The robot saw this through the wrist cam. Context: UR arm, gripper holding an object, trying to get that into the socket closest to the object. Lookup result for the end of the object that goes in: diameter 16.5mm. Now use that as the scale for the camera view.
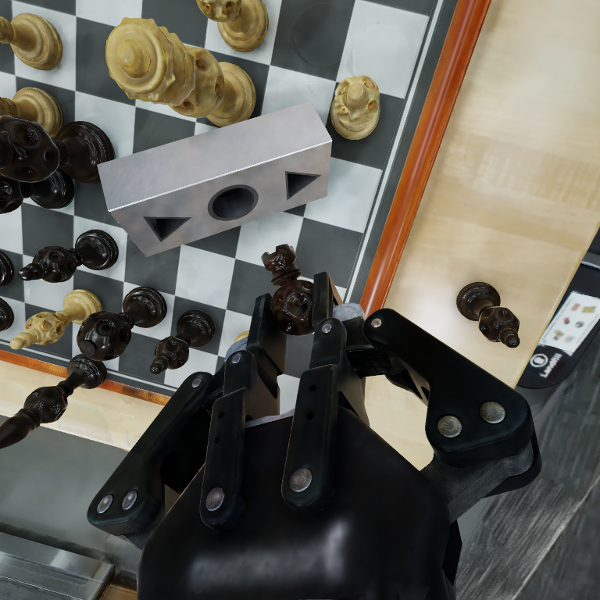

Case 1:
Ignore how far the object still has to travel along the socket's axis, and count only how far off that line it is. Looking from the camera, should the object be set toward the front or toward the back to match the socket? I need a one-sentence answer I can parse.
It should be set toward the front.
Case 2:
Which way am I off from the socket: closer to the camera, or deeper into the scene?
Deeper into the scene.
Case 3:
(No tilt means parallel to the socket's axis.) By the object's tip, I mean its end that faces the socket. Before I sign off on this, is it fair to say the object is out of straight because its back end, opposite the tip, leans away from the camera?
Yes
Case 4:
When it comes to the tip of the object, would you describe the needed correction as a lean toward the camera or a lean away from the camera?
Away
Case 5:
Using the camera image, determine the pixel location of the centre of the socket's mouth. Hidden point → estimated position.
(233, 203)
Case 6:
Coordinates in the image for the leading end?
(276, 250)
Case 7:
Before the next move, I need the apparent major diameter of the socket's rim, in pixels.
43 px
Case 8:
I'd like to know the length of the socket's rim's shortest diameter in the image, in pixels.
27 px
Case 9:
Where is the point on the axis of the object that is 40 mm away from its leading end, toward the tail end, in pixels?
(307, 326)
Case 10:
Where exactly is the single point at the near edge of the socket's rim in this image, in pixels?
(227, 190)
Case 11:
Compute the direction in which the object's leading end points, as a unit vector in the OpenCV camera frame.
[-0.37, -0.92, 0.15]
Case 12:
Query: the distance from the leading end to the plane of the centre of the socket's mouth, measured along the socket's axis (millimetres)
33 mm
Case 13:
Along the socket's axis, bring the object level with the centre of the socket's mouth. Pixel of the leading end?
(254, 199)
